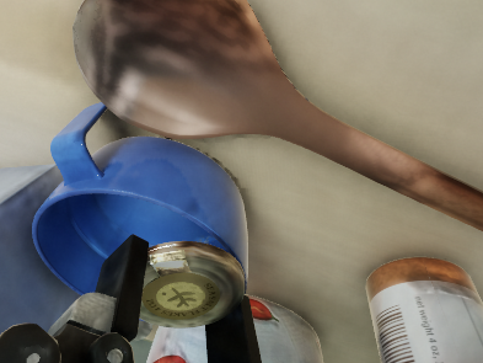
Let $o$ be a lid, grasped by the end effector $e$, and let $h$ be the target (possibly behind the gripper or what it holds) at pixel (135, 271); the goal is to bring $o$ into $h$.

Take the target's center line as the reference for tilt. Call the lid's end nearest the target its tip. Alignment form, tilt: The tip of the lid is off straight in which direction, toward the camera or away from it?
The tip is off straight by 7° away from the camera.
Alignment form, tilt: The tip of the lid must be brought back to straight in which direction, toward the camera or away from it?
The tip must be brought back 7° toward the camera.
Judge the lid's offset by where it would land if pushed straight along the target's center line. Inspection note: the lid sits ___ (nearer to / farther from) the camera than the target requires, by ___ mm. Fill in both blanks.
Nearer to, 29 mm
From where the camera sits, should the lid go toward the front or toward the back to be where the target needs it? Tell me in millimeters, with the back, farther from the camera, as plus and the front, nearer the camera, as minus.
+29 mm
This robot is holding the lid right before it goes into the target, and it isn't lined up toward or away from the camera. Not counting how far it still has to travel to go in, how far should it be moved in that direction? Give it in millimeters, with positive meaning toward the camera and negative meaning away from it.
-29 mm
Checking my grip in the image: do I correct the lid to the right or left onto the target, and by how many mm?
Left, 21 mm
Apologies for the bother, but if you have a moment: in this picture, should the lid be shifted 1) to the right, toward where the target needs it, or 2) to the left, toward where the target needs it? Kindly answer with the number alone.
2
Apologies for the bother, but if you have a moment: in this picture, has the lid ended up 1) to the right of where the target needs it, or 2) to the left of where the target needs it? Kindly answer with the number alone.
1
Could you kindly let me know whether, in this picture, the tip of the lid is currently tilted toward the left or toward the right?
The tip is tilted toward the left.
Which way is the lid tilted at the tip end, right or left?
Left
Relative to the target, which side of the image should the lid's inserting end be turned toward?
Right
